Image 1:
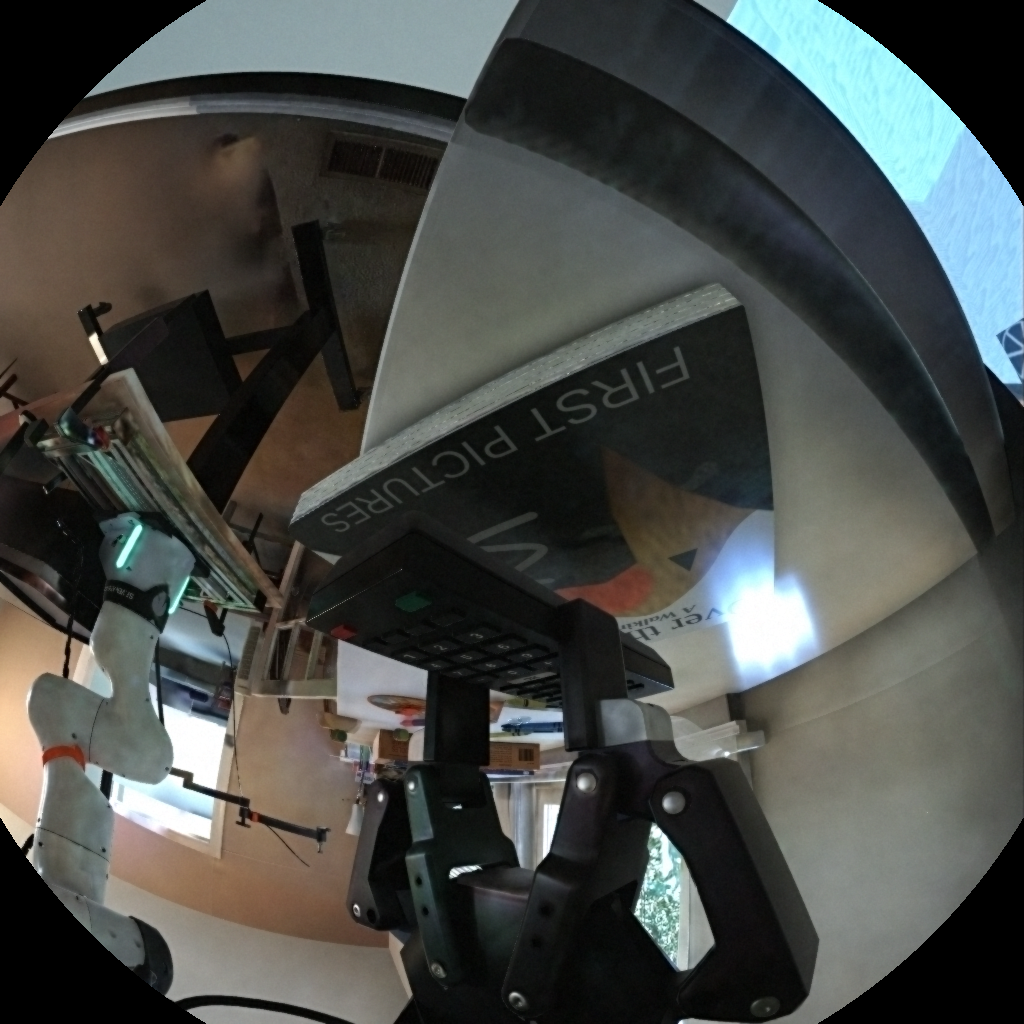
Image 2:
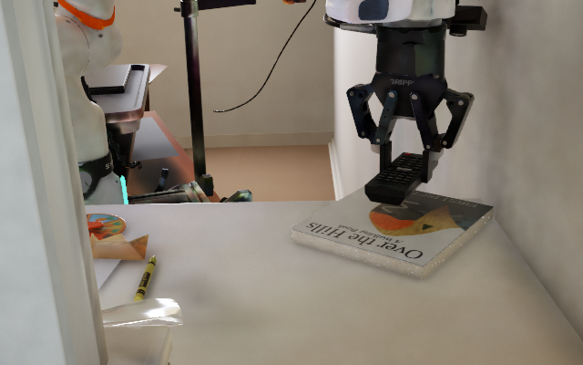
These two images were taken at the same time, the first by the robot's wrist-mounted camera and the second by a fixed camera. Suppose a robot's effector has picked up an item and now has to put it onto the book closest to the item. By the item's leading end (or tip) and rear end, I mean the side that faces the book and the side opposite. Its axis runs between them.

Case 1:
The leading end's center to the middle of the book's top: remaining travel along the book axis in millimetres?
26.0 mm
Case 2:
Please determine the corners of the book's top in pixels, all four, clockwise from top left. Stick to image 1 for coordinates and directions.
(279,529), (745,302), (774,606), (522,670)
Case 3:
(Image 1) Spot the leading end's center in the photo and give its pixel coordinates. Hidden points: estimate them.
(531,619)
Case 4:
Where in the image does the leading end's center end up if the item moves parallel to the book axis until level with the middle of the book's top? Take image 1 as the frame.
(530,552)
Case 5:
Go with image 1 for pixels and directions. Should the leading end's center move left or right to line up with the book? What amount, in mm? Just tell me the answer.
Right, 19.2 mm
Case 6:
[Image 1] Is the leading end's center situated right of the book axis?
No
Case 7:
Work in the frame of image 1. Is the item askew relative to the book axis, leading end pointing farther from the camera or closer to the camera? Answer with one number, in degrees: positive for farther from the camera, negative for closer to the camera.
0
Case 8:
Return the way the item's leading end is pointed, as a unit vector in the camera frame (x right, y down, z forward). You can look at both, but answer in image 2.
[0.02, 0.94, 0.35]
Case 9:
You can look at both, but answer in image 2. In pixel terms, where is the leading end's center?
(403,185)
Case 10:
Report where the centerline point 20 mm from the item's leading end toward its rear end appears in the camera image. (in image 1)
(533,678)
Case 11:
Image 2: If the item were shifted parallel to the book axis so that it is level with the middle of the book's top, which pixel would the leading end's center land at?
(402,206)
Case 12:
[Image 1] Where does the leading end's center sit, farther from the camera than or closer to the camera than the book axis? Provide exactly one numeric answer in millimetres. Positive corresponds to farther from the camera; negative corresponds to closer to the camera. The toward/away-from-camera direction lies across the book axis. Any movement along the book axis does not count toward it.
-26.4
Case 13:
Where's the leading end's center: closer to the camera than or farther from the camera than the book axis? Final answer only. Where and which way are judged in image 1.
Closer
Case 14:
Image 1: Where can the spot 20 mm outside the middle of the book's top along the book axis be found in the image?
(587,629)
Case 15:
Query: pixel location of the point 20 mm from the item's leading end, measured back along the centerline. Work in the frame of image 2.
(403,169)
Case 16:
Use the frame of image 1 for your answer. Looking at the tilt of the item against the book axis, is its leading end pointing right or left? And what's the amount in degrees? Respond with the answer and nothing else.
Left, 1°
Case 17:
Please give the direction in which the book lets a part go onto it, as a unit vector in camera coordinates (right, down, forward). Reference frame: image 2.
[0.03, 0.94, 0.34]
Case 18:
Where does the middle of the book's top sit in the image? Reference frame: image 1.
(583,584)
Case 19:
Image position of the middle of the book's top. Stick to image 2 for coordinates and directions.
(394,216)
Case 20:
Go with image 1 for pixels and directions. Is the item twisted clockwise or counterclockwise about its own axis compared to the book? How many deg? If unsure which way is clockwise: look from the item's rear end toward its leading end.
Counterclockwise, 9°
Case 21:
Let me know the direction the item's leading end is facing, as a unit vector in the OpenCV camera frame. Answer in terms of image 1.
[-0.01, -0.78, 0.63]
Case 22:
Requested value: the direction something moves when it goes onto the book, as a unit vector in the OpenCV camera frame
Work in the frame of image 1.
[0.01, -0.78, 0.63]
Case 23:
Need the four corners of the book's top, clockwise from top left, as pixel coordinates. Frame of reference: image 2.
(288,227), (372,181), (494,206), (423,265)
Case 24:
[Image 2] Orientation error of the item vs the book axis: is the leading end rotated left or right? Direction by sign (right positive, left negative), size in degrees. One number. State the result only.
0
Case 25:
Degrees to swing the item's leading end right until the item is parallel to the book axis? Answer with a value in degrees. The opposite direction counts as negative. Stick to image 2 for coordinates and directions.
0
